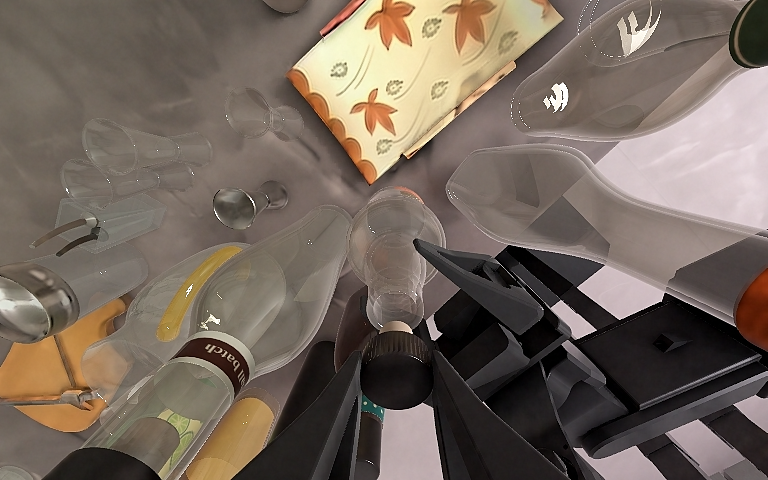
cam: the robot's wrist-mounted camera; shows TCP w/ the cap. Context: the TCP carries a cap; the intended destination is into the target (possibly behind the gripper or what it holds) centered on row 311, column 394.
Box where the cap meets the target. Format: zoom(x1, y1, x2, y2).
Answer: zoom(330, 270, 470, 410)
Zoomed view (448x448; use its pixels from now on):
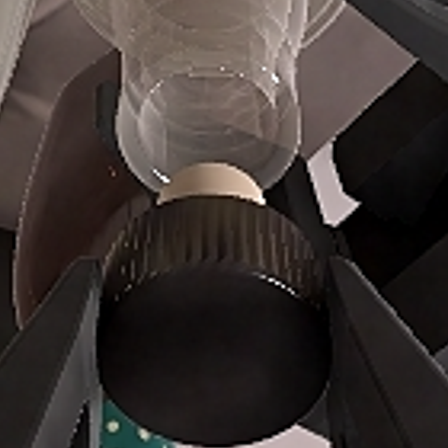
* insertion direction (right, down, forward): [0.04, -0.32, 0.95]
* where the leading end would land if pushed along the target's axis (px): (210,142)
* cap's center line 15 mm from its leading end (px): (211,281)
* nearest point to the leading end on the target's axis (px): (207,190)
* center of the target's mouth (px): (207,131)
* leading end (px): (210,202)
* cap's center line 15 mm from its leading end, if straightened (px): (211,280)

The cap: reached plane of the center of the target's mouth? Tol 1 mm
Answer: no
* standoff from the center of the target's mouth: 14.7 mm

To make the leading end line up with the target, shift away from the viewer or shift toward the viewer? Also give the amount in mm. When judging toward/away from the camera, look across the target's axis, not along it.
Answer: toward, 2.1 mm

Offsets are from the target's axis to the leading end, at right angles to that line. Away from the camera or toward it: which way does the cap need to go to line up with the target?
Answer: toward
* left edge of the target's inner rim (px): (136,131)
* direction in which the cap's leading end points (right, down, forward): [0.03, -0.33, 0.94]
